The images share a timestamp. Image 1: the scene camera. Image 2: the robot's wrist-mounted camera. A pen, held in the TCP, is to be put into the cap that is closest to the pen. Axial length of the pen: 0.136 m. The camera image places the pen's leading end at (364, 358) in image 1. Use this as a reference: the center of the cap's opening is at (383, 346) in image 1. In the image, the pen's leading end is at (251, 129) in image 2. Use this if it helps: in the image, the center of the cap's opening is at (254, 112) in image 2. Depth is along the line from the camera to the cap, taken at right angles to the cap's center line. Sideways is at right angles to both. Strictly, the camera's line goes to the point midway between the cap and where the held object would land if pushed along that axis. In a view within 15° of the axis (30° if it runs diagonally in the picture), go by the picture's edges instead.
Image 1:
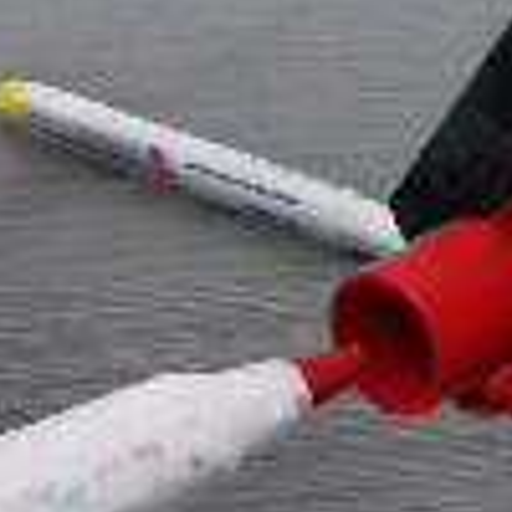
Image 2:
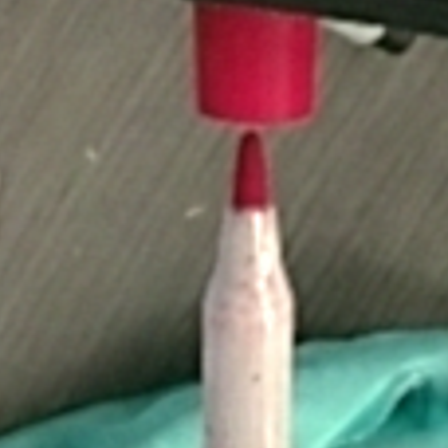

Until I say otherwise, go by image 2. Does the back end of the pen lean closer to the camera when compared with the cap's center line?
Yes
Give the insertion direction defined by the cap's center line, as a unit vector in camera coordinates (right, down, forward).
[-0.01, -0.88, -0.48]
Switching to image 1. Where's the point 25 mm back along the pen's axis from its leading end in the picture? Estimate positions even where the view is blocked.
(71, 483)
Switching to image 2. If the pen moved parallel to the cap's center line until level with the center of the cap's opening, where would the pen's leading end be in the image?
(251, 111)
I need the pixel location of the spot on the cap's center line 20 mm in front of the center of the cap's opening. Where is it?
(252, 317)
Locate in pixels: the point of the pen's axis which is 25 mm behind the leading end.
(247, 387)
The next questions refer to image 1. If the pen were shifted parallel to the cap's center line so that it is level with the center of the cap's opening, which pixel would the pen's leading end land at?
(381, 349)
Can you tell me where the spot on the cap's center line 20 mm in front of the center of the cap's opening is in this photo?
(165, 462)
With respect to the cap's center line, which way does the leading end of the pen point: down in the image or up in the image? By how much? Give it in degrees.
Down, 4°
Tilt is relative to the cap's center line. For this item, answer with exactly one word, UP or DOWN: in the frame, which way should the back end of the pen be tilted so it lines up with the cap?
DOWN
